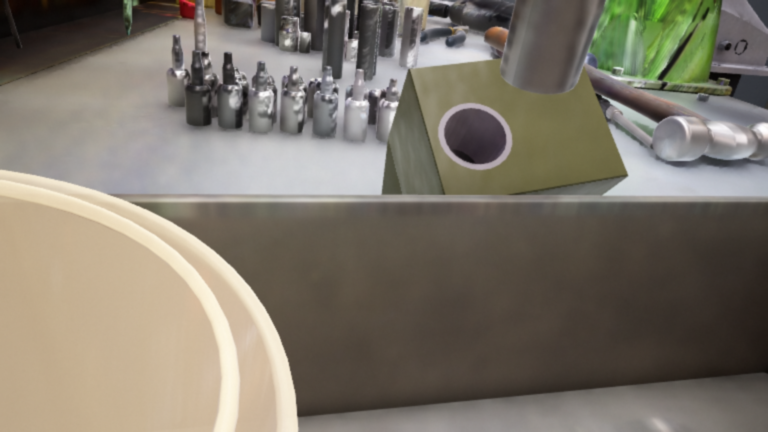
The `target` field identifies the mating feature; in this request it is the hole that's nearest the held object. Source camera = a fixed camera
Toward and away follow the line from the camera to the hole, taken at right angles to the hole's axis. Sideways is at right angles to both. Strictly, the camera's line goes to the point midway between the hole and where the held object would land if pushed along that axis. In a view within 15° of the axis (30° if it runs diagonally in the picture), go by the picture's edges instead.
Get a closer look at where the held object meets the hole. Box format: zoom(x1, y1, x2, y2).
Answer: zoom(330, 0, 700, 370)
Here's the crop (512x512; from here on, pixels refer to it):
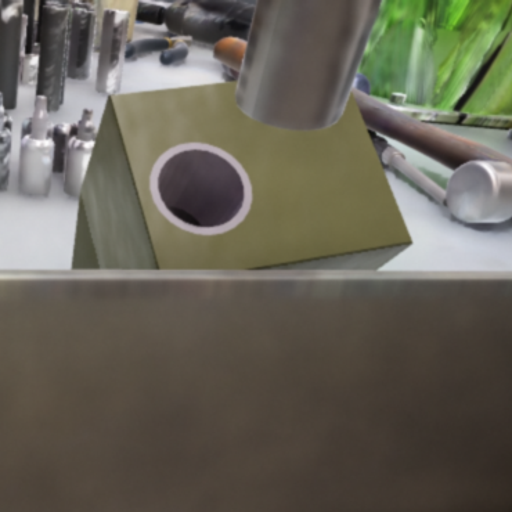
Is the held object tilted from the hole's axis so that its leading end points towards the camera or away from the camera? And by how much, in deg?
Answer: 22 deg towards
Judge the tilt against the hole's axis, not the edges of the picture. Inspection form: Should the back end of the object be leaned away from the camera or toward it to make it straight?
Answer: The back end should be leaned 22° toward the camera.
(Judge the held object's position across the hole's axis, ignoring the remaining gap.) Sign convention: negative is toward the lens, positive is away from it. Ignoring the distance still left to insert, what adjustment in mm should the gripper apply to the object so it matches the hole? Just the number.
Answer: 5.9
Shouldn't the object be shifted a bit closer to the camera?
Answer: No
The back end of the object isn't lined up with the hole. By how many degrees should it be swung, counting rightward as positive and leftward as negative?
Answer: +17°
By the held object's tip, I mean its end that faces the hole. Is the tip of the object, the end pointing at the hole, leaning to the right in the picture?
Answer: Yes
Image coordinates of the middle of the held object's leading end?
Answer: [287, 106]
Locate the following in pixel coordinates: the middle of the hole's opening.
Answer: [201, 187]
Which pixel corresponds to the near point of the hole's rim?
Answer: [180, 220]
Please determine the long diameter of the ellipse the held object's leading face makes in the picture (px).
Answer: 109
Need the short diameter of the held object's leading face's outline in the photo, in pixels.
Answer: 47
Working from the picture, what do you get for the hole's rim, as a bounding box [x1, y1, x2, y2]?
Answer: [158, 149, 244, 227]
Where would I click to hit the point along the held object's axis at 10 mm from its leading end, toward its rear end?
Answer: [304, 46]
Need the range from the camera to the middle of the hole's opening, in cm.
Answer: 16.4 cm
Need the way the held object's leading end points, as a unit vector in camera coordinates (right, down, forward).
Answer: [-0.07, 0.74, 0.67]
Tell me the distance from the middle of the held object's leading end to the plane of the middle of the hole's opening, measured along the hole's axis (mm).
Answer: 41.4
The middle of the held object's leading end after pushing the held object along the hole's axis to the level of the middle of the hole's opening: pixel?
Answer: [208, 220]
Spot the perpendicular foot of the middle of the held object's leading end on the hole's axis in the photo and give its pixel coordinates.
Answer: [275, 66]
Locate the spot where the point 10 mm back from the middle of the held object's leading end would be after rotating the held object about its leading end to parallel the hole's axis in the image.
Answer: [314, 67]
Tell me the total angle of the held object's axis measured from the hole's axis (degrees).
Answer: 28
